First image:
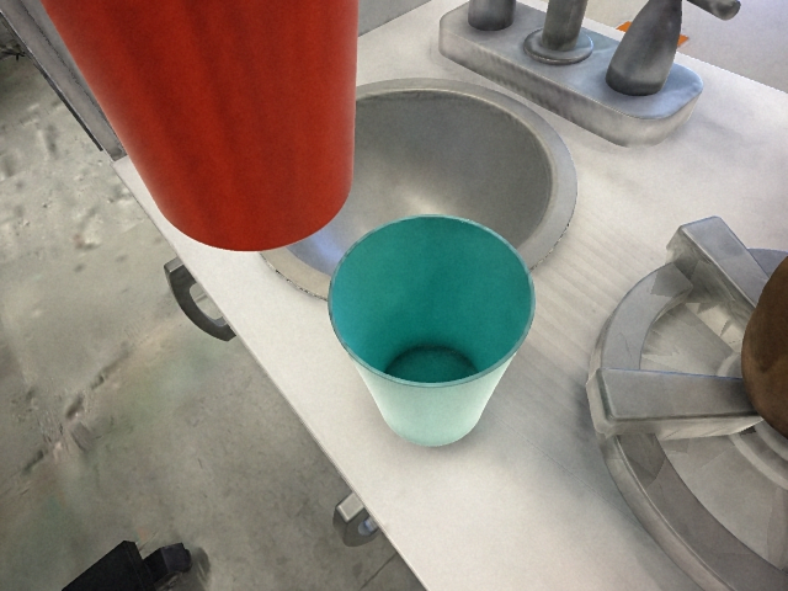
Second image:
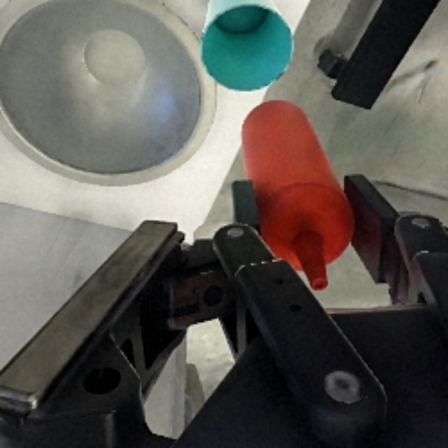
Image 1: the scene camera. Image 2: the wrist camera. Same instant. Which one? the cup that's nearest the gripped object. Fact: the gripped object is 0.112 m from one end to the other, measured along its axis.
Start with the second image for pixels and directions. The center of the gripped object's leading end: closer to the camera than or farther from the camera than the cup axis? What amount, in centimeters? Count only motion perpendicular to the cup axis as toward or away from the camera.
3.0 cm farther

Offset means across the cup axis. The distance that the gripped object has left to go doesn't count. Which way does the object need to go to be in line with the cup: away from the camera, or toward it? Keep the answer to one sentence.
It needs to go toward the camera.

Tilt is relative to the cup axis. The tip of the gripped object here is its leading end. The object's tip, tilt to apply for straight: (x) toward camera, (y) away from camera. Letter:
x

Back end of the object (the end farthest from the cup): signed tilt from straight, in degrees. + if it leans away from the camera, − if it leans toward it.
-11°

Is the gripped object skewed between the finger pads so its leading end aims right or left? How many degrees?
1° right
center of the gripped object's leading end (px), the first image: [257, 176]
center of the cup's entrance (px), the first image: [429, 289]
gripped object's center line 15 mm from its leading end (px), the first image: [240, 104]
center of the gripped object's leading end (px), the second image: [275, 131]
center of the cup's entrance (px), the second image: [246, 50]
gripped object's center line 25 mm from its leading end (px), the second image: [281, 153]
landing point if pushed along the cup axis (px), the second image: [267, 96]
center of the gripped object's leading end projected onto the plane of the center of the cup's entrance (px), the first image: [304, 285]

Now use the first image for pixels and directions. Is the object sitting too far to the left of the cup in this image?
Yes

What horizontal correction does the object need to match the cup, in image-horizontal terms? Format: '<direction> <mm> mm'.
right 29 mm

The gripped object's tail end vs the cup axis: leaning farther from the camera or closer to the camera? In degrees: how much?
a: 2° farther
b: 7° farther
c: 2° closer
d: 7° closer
d
